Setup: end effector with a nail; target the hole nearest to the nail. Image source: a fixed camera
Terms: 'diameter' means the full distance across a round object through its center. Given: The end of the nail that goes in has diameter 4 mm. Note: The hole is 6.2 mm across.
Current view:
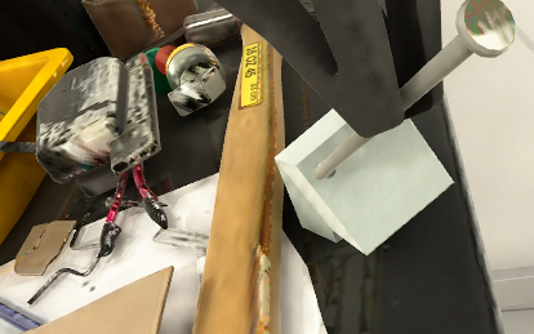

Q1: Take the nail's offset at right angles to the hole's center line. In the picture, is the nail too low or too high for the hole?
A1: It's too low in the picture.

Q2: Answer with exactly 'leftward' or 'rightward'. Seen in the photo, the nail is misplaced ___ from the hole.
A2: leftward

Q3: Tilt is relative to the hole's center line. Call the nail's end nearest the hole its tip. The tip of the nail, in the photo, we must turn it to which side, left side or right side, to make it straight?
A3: right

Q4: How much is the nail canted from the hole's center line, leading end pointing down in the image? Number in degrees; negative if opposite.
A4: 20

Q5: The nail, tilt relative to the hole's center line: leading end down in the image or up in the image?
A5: down
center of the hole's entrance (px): [326, 169]
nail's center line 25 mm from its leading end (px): [342, 153]
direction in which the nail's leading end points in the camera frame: [-0.25, 0.15, 0.96]
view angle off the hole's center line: 15°

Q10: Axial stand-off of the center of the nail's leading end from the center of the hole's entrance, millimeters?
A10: Can't tell exactly from nearly end-on: roughly 0 to 7 mm. A side view would settle it.
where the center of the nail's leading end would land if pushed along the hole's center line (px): [314, 177]
